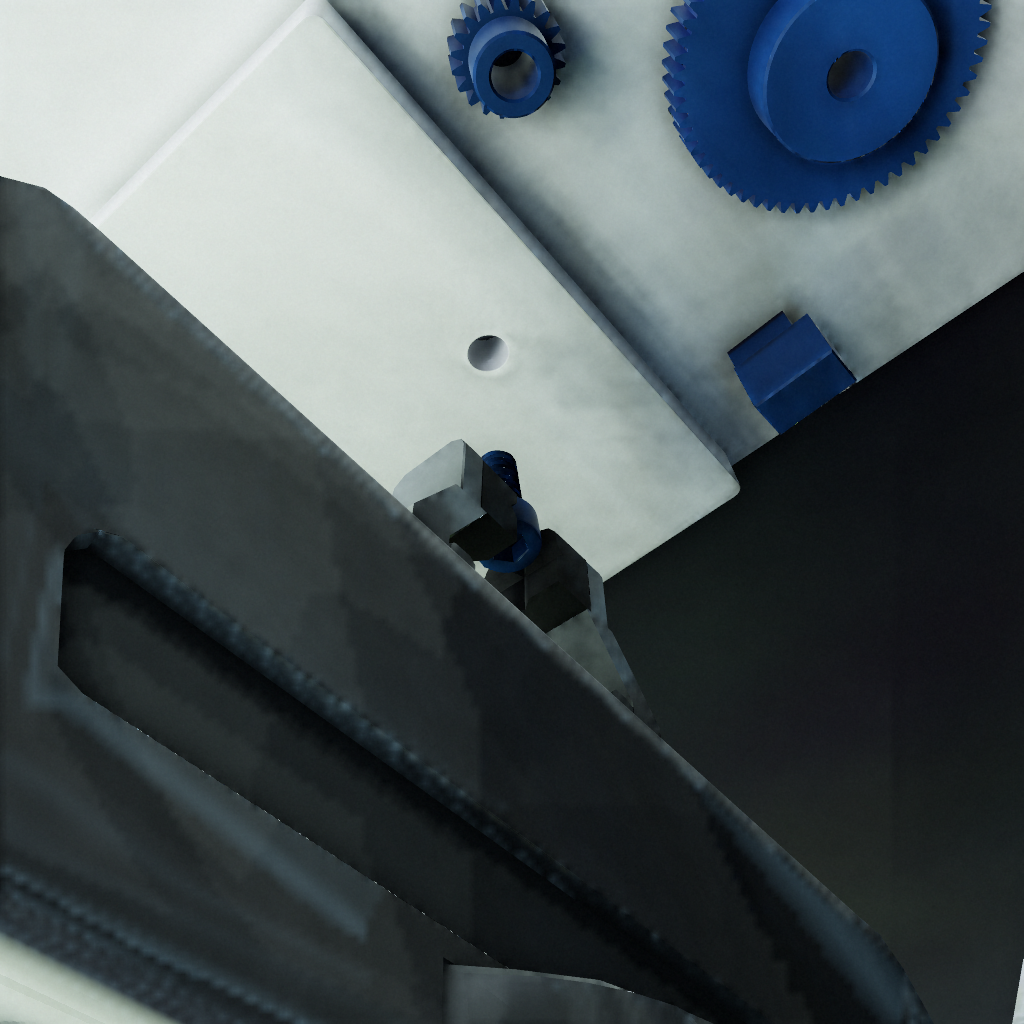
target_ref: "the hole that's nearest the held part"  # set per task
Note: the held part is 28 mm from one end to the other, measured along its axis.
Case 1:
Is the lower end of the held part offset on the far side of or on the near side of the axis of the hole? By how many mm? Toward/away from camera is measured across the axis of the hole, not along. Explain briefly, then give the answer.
Leading end at (496,465), hole at (488,353)
Gap along the axis ≈ 30.0 mm
Pushed straight in, it lands at (483,386)
Its miss has a component of 31.8 px to the far side
Scale that way ≈ 3.82 px/mm
Offset = 31.8 / 3.82 = 8.3 mm
=> far side, 8.3 mm
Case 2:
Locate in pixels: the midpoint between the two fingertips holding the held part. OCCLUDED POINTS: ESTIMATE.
(500,521)
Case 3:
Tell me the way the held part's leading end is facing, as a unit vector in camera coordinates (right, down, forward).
[-0.08, -0.57, 0.82]
